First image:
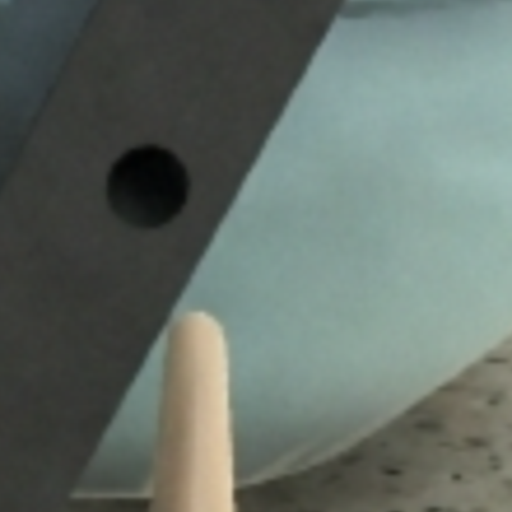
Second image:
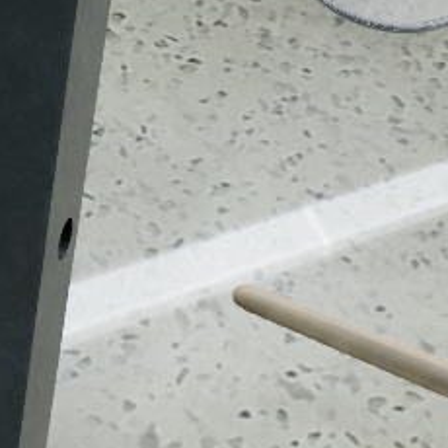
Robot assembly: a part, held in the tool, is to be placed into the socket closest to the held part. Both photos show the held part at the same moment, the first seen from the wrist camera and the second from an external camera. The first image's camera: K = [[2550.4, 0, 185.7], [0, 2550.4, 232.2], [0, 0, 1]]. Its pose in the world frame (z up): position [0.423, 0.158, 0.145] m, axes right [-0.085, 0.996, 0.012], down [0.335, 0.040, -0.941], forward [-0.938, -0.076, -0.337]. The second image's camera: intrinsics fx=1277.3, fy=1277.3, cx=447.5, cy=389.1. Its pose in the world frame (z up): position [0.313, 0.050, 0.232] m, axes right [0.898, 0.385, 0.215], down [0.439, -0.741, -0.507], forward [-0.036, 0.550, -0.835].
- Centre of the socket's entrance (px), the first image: (147, 187)
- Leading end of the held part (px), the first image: (195, 329)
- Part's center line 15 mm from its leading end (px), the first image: (193, 425)
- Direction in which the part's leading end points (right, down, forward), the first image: [0.01, -0.33, 0.94]
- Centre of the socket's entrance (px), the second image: (65, 238)
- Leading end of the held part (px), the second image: (233, 291)
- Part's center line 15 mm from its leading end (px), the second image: (333, 332)
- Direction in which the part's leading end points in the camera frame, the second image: [-0.92, -0.38, 0.00]
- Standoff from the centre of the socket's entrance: 24 mm
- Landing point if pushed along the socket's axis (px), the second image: (65, 245)
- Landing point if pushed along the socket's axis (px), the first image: (148, 207)
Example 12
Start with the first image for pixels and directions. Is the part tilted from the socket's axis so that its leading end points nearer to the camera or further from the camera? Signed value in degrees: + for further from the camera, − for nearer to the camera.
3.4
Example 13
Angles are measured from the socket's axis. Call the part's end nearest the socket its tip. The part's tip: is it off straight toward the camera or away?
Away, by 3.4°.
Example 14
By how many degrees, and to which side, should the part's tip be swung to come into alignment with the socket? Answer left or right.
8.1 degrees, left
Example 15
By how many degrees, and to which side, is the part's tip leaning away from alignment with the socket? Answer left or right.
8.1 degrees, right
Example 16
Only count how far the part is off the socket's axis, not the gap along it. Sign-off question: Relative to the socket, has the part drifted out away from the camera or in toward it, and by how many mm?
Out away from the camera, 1 mm
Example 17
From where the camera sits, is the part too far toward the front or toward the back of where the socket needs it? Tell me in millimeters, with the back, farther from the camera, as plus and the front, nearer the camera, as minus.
+1 mm
